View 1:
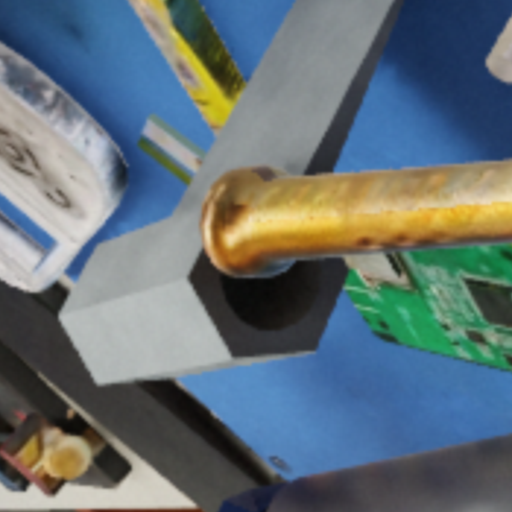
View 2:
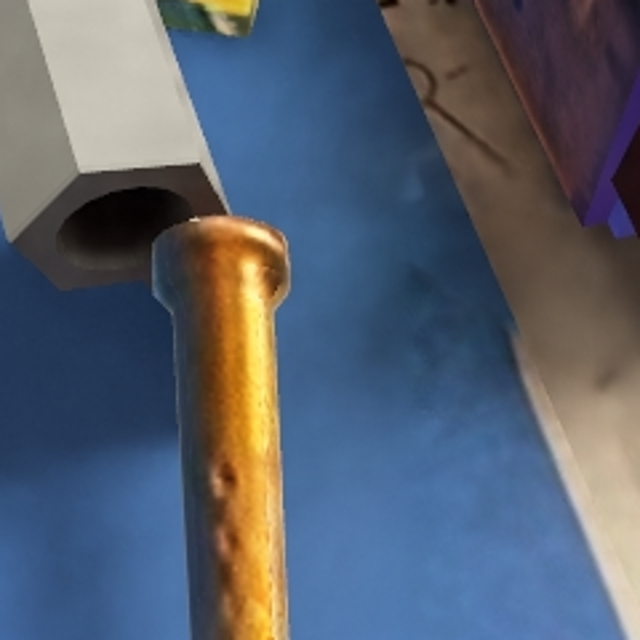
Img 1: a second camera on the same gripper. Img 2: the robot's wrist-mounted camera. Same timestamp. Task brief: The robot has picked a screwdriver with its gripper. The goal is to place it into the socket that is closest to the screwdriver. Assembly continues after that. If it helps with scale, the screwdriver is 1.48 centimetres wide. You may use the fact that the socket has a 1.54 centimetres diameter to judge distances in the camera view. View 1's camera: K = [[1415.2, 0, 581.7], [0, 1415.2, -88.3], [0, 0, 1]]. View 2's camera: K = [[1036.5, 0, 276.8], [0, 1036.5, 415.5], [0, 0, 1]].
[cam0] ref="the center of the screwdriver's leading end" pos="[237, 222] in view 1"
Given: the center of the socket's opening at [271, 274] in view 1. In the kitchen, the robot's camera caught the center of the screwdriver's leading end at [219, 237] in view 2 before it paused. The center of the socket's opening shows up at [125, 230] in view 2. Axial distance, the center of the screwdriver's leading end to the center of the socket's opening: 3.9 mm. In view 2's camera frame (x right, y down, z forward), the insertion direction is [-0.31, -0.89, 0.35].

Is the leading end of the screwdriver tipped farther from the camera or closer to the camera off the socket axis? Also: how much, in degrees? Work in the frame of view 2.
5° closer
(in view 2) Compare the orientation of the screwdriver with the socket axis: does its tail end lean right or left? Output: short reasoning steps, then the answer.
Leading end at [219, 237]
30 mm back along its center line: [232, 502]
If it were straight, that would be at [305, 482]
The difference has a component of 75.2 px left
At about 9.79 px/mm, that's 75.2 / 9.79 = 7.7 mm
Its tail end leans asin(7.7 / 30) = 15° that way, so its leading end points right
Answer: left
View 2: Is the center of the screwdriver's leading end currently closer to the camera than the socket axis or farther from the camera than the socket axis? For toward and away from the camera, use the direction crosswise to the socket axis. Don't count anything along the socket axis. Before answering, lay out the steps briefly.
View 2: leading end at [219, 237], socket at [125, 230]
View 1: leading end at [237, 222], socket at [271, 274]
Let g be the gap along the axis, d the offset away from view 2's camera, and s the offset to the right in view 2
s ≈ 9.7 mm
In view 2 it looks 3.5 mm out along the axis: 0.84 g + 0.54 d - 0.03 s = 3.5
In view 1 it looks -8.0 mm across the axis (down is positive): -0.64 d - 0.77 s = -8.0
Solving: g = 4.0 mm, d = 0.8 mm
Answer: farther
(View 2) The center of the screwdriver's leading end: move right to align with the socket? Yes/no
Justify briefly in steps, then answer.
Leading end at [219, 237], socket at [125, 230]
Gap along the axis ≈ 3.9 mm
Pushed straight in, it lands at [209, 208]
Its miss has a component of 86.6 px right
Scale that way ≈ 8.96 px/mm
Offset = 86.6 / 8.96 = 9.7 mm
Answer: no
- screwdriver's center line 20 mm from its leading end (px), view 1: [337, 215]
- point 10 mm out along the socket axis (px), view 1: [305, 265]
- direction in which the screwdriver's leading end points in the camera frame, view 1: [-0.80, 0.18, 0.58]
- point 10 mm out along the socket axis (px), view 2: [149, 307]
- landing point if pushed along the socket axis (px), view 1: [225, 226]
